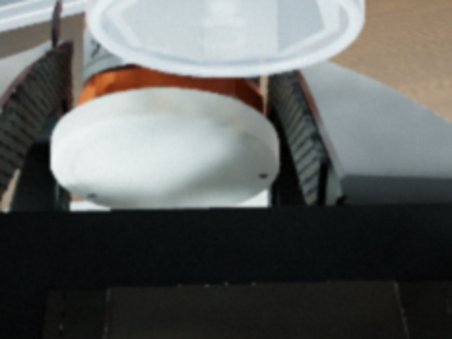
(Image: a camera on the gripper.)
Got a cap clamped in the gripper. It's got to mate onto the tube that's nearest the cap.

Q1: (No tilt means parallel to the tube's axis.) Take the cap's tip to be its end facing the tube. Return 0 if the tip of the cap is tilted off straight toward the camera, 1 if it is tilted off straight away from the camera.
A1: 1

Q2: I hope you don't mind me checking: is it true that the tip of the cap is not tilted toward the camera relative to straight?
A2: Yes

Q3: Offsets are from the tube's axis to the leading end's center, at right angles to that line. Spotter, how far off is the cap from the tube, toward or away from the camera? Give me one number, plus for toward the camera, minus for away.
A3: +2.2 mm

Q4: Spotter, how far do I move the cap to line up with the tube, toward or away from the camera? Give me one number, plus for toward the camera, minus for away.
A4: -2.2 mm

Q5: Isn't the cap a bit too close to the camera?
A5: Yes

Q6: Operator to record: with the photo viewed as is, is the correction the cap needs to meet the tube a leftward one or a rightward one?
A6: Rightward
